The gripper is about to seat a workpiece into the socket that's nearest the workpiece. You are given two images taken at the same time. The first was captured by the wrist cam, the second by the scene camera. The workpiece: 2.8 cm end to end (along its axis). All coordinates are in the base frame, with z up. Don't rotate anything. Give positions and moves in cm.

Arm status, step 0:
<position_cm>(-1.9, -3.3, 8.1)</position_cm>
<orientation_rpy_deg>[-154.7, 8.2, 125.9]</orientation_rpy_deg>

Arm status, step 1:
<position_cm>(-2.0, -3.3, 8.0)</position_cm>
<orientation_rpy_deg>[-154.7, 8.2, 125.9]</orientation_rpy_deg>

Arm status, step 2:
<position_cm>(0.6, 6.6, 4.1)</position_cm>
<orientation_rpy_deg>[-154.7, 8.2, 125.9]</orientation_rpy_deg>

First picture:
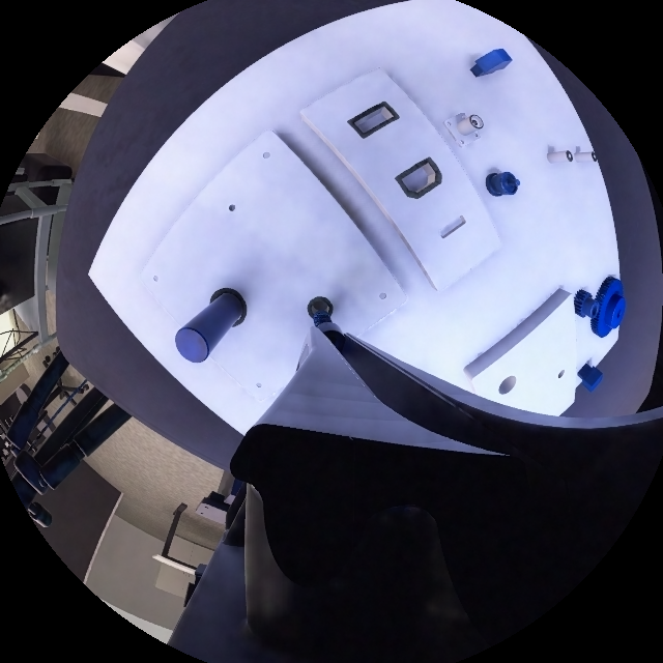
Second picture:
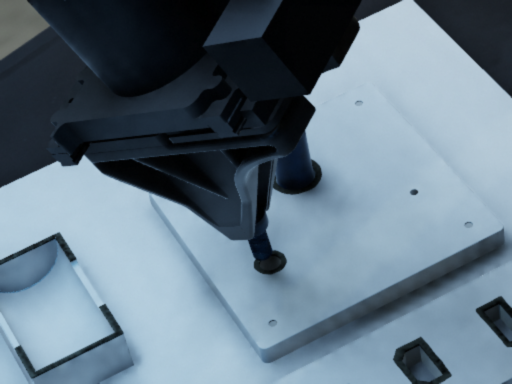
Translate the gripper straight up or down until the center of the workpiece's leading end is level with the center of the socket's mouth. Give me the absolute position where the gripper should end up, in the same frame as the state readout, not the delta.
(0.6, 6.6, 3.5)
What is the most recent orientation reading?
[-154.7, 8.2, 125.9]
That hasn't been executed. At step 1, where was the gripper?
(-2.0, -3.3, 8.0)
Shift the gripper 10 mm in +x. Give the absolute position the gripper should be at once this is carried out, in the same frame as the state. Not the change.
(1.6, 6.6, 4.1)
